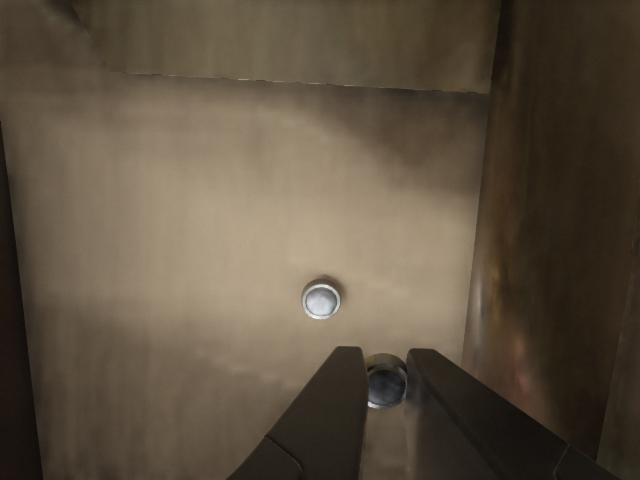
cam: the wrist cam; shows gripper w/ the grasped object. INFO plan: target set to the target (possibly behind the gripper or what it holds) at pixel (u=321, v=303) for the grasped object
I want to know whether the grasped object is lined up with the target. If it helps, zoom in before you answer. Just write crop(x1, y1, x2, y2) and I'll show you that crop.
crop(230, 190, 470, 430)
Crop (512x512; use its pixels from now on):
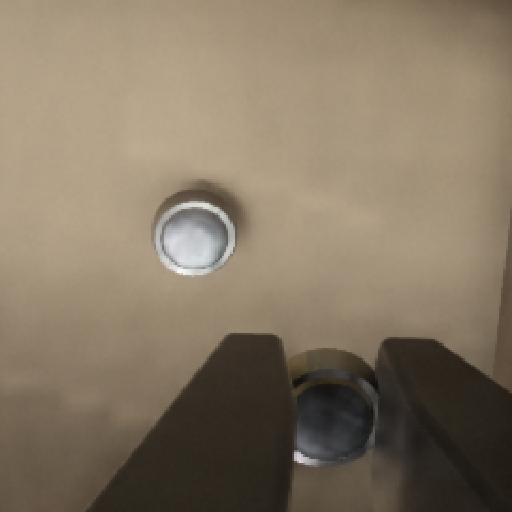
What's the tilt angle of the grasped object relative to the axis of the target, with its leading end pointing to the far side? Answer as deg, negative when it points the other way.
0
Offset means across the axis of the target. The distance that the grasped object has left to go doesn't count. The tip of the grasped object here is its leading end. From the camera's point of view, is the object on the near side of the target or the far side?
The near side.
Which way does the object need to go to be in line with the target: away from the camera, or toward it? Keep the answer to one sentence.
It needs to go away from the camera.
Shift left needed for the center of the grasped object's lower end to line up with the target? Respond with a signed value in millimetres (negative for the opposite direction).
9.5
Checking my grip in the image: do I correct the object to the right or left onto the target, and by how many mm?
Left, 9.5 mm
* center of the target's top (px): (194, 241)
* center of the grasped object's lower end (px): (323, 397)
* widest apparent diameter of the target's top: 84 px
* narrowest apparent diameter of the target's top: 77 px
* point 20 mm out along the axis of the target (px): (198, 334)
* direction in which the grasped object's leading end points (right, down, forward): [-0.01, -0.33, 0.94]
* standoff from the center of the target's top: 40.0 mm
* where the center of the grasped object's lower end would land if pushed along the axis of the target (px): (283, 193)
